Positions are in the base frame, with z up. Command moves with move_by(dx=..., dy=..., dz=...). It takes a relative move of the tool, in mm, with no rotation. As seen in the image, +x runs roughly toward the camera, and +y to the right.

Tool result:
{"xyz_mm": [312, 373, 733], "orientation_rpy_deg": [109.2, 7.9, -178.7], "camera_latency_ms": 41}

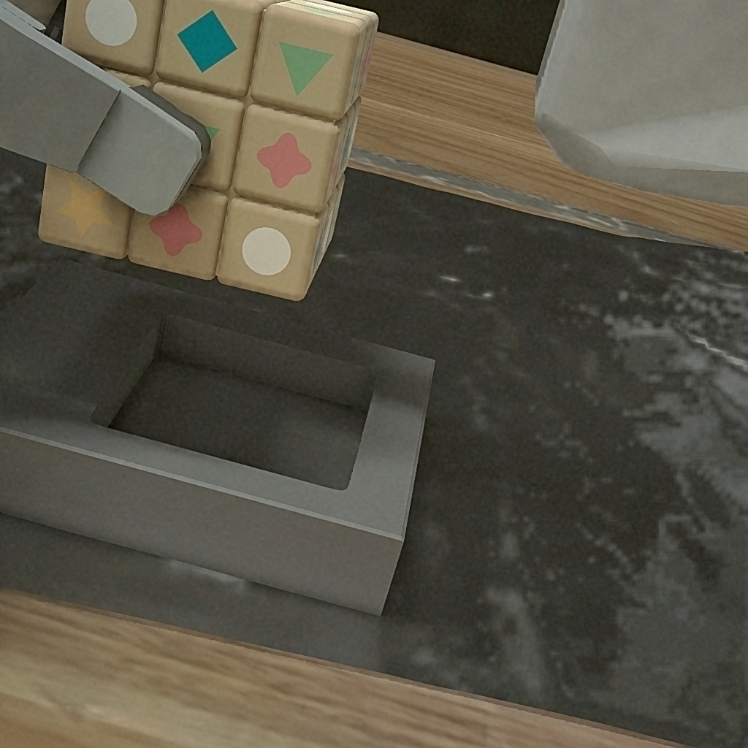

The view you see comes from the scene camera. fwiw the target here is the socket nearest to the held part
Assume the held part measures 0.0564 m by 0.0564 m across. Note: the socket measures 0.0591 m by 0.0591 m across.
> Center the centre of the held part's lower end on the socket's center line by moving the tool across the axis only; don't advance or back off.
move_by(dx=0, dy=18, dz=0)
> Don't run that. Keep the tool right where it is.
move_by(dx=0, dy=0, dz=0)
